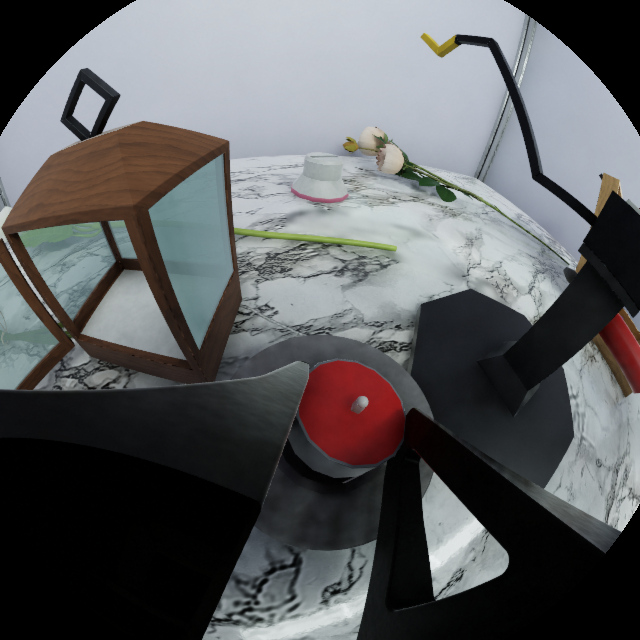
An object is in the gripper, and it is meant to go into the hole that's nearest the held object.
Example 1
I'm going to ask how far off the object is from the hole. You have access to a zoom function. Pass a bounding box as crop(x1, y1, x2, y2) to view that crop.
crop(210, 340, 410, 540)
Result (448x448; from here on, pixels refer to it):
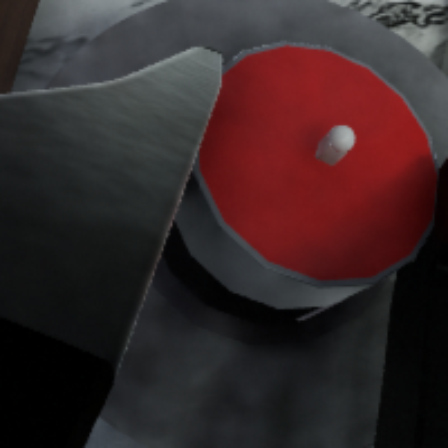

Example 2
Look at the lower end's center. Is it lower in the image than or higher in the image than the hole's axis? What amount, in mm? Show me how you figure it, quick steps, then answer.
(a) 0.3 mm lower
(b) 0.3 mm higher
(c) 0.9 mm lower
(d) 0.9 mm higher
Lower end at [288, 191], hole at [271, 206]
Gap along the axis ≈ 6.4 mm
Pushed straight in, it lands at [280, 201]
Its miss has a component of 5.2 px toward the top of the picture
Scale that way ≈ 5.69 px/mm
Offset = 5.2 / 5.69 = 0.9 mm
=> d

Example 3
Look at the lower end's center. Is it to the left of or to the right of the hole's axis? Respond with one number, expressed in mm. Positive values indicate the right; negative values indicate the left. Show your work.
Lower end at [288, 191], hole at [271, 206]
Gap along the axis ≈ 6.4 mm
Pushed straight in, it lands at [280, 201]
Its miss has a component of 8.9 px to the right
Scale that way ≈ 5.96 px/mm
Offset = 8.9 / 5.96 = 1.5 mm
=> 1.5

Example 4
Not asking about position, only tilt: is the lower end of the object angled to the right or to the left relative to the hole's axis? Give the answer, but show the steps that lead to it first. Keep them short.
Lower end at [288, 191]
20 mm back along its center line: [346, 133]
If it were straight, that would be at [318, 148]
The difference has a component of 30.0 px to the right
At about 7.56 px/mm, that's 30.0 / 7.56 = 4.0 mm
Its rear end leans asin(4.0 / 20) = 12° that way, so its lower end points to the left
=> Left

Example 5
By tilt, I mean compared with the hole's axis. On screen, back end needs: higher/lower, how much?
Lower, 7°

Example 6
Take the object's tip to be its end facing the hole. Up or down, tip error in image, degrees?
Down 7°

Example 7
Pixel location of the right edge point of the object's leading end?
[393, 198]

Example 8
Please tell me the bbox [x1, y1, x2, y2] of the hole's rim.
[151, 100, 386, 323]

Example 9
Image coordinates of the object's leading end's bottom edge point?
[297, 310]

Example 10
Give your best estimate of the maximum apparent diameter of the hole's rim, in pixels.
237 px

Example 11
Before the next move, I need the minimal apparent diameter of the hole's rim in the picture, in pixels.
220 px

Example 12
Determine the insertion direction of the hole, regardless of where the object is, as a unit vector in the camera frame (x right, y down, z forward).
[-0.13, 0.63, 0.77]

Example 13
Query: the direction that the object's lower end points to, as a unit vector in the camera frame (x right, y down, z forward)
[-0.32, 0.69, 0.65]
